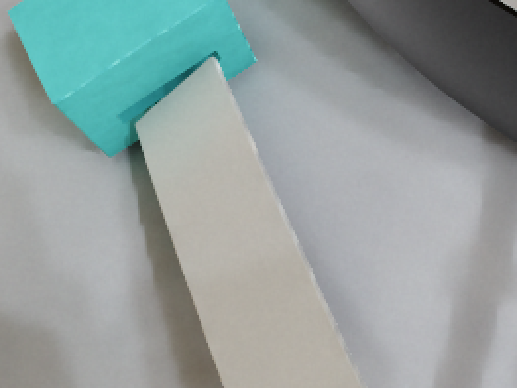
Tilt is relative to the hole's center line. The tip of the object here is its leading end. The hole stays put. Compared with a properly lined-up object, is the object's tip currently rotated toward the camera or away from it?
The tip is rotated 16° away from the camera.
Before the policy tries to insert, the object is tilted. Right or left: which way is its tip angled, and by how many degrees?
Right, 8 degrees
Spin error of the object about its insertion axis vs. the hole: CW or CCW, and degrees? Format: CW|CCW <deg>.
CCW 17
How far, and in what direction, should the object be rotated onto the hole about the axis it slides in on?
17 degrees clockwise
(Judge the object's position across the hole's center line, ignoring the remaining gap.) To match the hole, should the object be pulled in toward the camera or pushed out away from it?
Pushed out
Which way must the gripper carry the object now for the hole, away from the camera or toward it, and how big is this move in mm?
Away from the camera, 5.7 mm.
